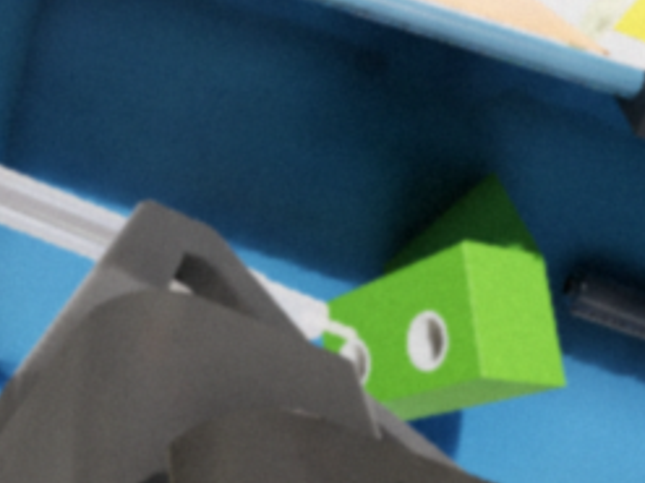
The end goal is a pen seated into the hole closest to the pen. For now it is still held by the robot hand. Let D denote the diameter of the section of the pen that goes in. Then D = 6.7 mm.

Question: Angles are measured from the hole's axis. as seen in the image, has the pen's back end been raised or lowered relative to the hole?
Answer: it's been raised.

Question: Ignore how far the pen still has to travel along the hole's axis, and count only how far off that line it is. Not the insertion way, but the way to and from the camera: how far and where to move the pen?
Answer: 2.3 mm farther from the camera

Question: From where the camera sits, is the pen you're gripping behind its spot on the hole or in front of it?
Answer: In front

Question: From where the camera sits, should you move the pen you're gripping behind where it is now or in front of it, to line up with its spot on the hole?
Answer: Behind

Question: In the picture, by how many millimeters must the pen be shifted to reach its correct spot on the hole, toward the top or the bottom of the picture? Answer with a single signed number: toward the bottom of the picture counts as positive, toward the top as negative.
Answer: -0.8 mm

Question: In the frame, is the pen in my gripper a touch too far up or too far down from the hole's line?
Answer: down

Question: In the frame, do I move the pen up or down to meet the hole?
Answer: up
